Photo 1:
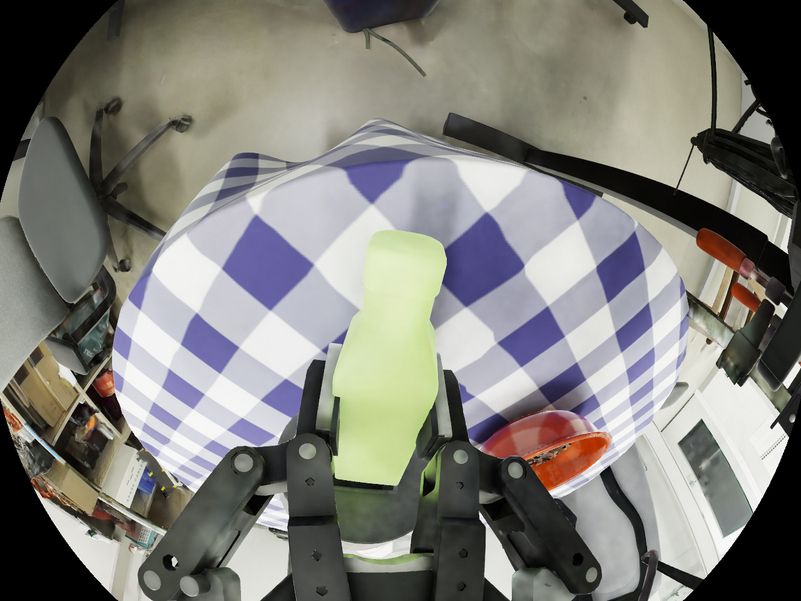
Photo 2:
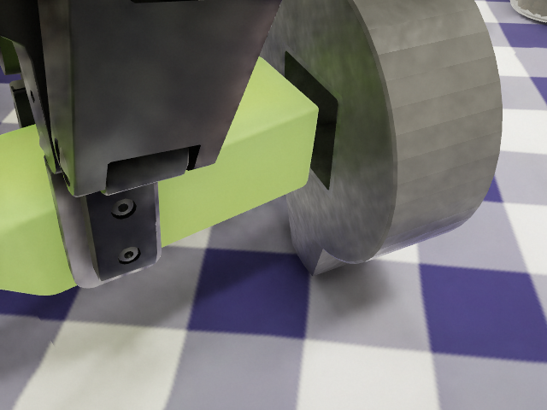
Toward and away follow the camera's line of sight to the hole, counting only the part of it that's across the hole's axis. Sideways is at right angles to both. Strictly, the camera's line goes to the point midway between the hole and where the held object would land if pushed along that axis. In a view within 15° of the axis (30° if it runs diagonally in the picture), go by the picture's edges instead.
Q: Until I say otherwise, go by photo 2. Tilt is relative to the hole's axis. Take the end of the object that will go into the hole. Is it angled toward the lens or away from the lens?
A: Away from the lens
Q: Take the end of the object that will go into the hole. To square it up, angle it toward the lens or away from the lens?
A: Toward the lens
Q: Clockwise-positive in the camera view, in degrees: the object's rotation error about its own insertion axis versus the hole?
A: 6°
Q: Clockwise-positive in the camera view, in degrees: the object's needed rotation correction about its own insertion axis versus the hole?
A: -6°
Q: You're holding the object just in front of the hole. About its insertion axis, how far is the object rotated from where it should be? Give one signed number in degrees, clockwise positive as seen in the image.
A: +6°
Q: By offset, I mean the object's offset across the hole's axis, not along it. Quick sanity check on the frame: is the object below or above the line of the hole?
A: Above
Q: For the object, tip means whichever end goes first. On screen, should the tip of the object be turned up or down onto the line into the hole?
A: down
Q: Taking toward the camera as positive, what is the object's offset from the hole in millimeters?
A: -1 mm
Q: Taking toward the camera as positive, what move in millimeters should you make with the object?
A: 1 mm
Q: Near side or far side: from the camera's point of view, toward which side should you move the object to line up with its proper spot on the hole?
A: Near side
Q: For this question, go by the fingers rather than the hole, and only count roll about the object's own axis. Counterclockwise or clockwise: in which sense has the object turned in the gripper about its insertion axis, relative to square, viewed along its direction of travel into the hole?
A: Clockwise
